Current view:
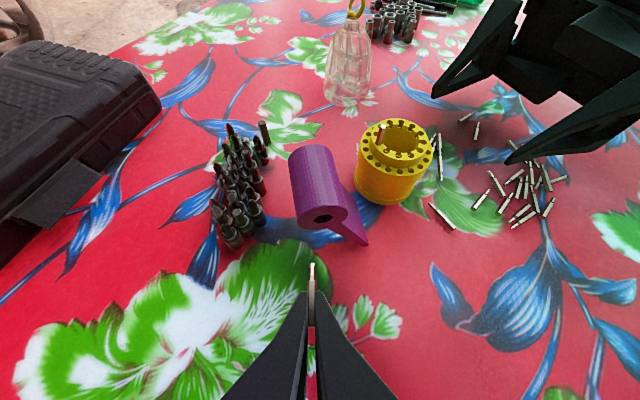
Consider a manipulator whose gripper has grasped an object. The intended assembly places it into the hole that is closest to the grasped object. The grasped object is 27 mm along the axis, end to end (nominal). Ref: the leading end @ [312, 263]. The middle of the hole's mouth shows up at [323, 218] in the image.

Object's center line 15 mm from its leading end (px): [311, 296]
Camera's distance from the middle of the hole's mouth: 12.6 cm
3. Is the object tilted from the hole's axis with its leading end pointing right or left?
Right
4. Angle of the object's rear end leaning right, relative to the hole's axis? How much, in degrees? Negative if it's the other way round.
-10
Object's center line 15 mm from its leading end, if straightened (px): [318, 296]
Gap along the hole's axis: 20.6 mm
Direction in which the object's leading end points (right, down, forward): [0.00, -0.84, 0.55]
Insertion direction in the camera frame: [-0.19, -0.85, 0.49]
